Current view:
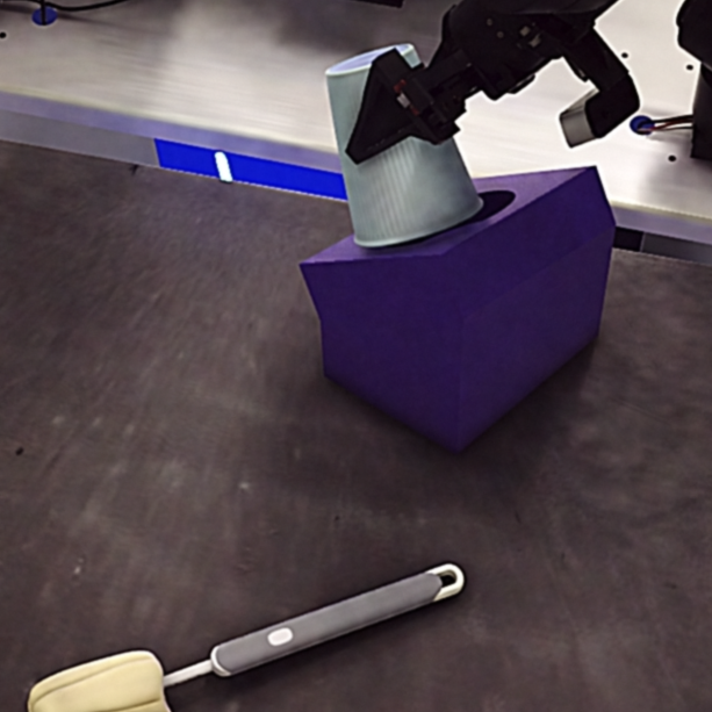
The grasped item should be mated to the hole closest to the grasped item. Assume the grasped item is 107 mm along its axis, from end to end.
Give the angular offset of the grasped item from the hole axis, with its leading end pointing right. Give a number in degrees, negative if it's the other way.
-3
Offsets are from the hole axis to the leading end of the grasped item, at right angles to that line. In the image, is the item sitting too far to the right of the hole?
No
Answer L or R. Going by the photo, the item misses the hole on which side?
L
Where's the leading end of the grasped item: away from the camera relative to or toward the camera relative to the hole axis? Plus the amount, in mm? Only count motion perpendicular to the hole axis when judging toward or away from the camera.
Can't tell exactly from this view: probably between 14.0 mm toward and 0.0 mm. A closer look or another angle would help.
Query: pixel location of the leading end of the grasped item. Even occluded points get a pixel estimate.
[419, 222]
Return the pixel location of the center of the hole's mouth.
[447, 217]
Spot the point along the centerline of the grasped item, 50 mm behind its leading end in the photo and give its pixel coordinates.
[396, 146]
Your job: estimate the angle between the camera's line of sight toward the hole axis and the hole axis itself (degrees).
78 degrees
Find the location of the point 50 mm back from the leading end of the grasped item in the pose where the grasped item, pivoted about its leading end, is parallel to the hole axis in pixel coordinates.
[392, 147]
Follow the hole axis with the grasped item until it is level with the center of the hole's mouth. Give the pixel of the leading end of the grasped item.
[421, 228]
